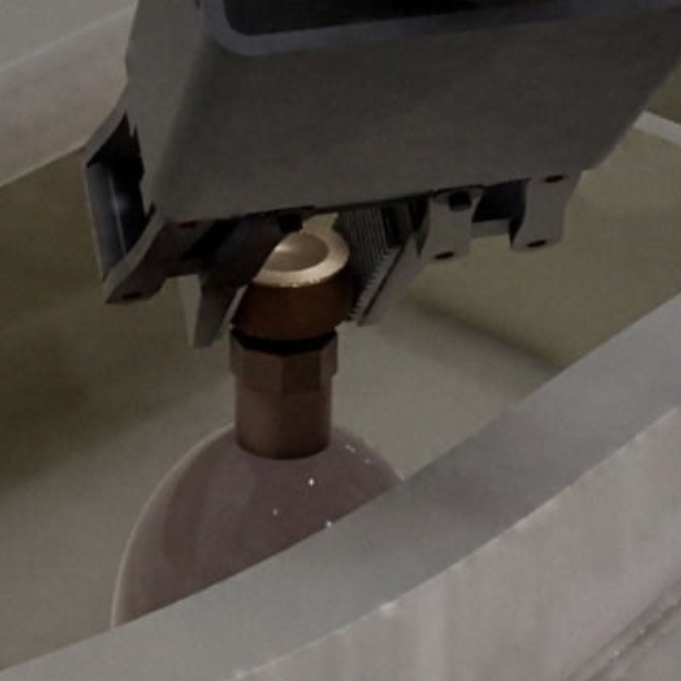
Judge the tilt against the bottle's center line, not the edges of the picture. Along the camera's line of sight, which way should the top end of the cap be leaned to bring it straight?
Away from the camera

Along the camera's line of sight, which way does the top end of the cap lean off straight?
Toward the camera

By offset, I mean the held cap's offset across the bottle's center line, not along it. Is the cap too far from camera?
Yes
